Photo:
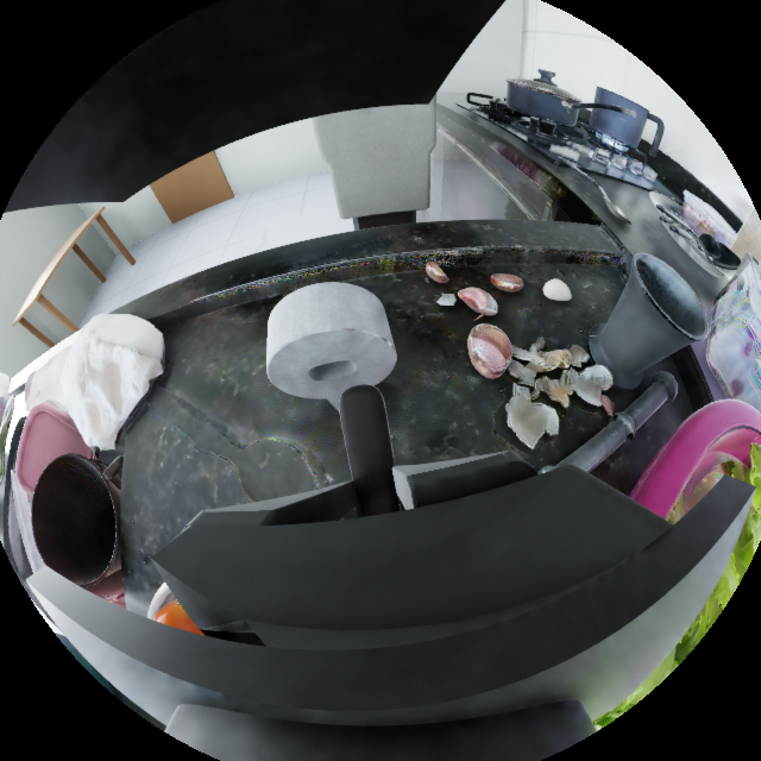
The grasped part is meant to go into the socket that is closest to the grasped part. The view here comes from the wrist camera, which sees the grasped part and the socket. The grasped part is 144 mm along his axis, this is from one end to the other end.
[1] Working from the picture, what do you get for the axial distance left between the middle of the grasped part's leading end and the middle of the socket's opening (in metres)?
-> 0.011

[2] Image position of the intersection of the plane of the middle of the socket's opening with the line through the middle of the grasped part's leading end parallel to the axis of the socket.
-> (354, 364)

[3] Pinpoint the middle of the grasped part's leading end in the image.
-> (358, 386)

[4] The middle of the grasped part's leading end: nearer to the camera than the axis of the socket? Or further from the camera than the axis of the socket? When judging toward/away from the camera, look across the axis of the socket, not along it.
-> Nearer

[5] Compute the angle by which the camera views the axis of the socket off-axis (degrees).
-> 60

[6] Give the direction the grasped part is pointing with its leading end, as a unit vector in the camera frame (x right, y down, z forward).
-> [-0.18, -0.95, 0.24]

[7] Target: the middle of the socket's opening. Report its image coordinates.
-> (332, 371)

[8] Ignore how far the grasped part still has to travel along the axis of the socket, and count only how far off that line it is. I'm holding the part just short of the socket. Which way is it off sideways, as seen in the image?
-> Right.

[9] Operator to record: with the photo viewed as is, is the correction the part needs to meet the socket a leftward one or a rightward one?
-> Leftward

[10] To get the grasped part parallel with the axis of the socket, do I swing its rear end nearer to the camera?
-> Yes

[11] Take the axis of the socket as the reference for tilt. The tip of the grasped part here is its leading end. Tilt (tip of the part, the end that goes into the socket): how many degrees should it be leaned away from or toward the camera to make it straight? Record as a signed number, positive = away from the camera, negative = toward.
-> 13°
